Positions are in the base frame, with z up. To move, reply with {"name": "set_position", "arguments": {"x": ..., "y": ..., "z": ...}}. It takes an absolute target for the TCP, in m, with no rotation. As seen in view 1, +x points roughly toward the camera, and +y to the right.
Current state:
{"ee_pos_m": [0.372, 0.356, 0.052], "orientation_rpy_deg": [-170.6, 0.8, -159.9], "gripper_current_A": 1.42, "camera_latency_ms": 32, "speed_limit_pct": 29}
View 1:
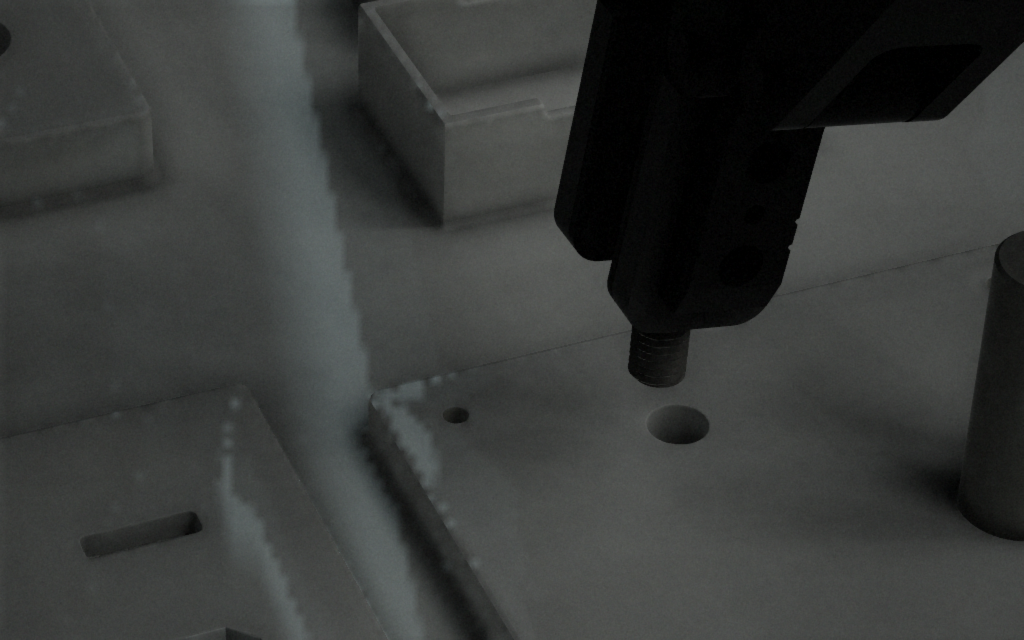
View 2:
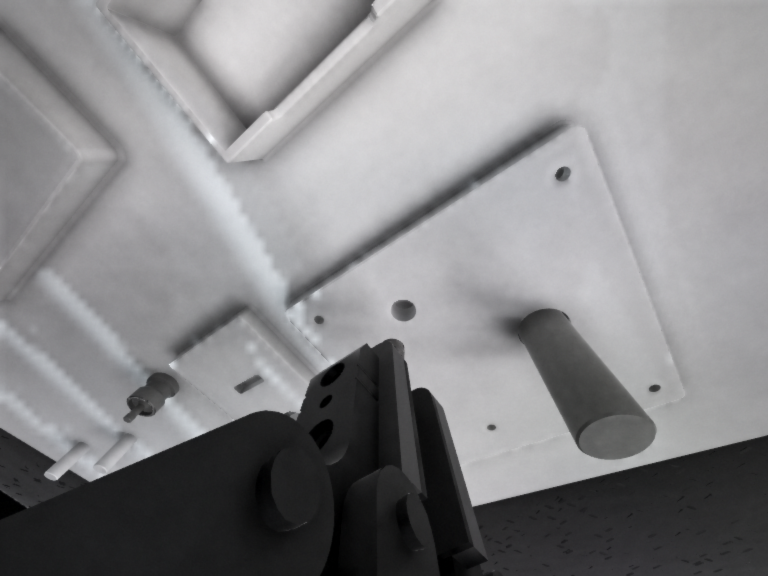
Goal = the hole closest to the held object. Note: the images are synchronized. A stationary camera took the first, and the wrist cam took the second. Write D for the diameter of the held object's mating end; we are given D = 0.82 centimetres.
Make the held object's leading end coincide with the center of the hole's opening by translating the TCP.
{"name": "set_position", "arguments": {"x": 0.367, "y": 0.360, "z": 0.038}}
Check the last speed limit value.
29%
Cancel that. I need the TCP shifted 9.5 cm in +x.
{"name": "set_position", "arguments": {"x": 0.467, "y": 0.356, "z": 0.052}}
